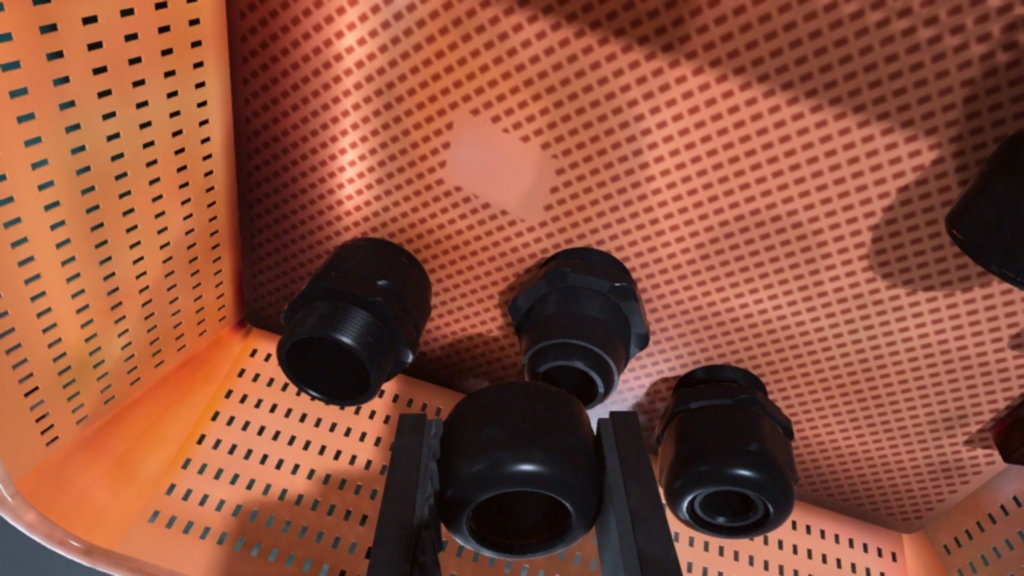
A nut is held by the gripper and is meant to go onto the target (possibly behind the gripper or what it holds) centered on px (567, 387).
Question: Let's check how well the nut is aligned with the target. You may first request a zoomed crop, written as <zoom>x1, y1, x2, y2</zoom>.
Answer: <zoom>440, 316, 700, 576</zoom>
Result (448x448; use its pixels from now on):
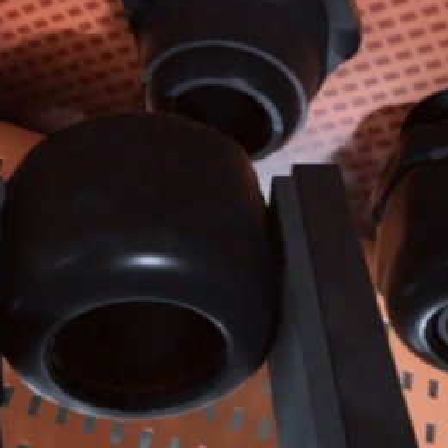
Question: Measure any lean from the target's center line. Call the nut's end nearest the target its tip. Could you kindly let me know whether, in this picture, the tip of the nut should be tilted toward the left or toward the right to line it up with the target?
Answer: The tip should be tilted toward the right.
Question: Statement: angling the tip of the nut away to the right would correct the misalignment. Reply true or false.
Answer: true
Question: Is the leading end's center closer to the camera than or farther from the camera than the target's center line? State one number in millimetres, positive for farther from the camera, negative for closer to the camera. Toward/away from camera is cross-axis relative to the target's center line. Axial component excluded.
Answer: +3
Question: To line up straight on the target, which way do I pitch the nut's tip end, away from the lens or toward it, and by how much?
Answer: Toward the lens, 4°
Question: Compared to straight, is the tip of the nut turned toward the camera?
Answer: No
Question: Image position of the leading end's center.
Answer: x=133, y=200
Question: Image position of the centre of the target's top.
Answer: x=219, y=123
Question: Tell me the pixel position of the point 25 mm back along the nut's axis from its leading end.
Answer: x=138, y=347
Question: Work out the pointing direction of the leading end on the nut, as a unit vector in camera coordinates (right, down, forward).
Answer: [-0.02, -0.58, 0.81]
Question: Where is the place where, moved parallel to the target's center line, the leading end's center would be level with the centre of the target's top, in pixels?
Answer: x=151, y=123
